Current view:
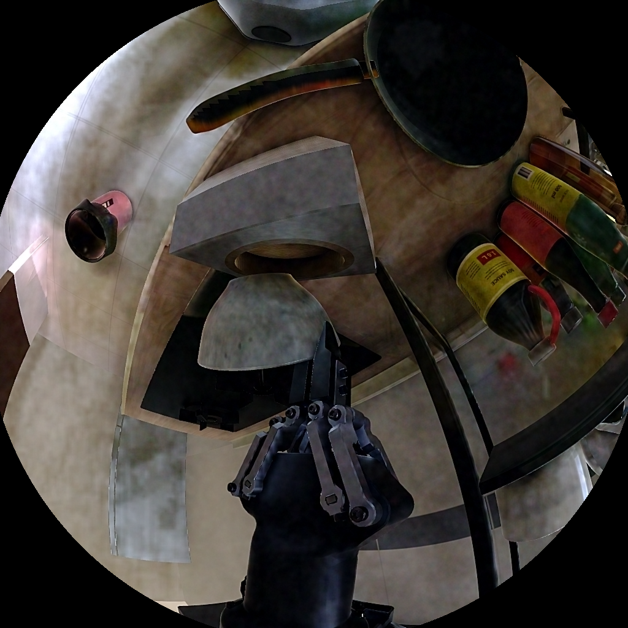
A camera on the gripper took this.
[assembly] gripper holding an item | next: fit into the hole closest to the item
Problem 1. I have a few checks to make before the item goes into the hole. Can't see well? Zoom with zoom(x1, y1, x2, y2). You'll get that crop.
zoom(140, 130, 400, 390)
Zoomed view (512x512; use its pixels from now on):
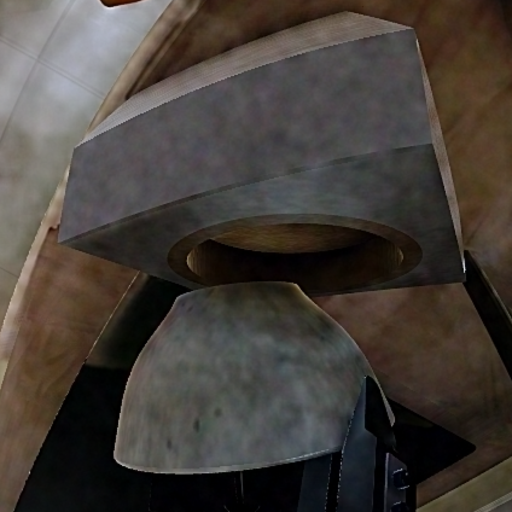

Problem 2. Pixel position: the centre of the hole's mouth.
(294, 264)

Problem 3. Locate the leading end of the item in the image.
(236, 293)

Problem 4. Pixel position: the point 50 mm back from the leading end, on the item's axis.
(251, 418)

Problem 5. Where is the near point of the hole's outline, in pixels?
(303, 223)

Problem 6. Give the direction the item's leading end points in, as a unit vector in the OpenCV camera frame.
[-0.12, -0.99, -0.03]

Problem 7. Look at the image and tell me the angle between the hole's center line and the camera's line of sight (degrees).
73 degrees

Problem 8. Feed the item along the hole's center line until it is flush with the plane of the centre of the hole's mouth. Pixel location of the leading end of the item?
(237, 264)

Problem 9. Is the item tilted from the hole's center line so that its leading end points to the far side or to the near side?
Near side

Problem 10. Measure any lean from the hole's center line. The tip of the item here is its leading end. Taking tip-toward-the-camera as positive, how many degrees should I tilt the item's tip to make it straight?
-6 degrees

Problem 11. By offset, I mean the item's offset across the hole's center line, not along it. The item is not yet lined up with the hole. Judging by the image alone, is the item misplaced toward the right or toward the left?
Toward the left

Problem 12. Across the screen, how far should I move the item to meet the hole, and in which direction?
23 mm to the right

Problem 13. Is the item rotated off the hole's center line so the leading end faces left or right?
Left

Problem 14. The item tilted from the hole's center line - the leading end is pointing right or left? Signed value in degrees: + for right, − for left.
-6

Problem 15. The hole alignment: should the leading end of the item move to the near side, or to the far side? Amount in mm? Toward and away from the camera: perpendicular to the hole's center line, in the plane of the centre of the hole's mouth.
Far side, 1 mm
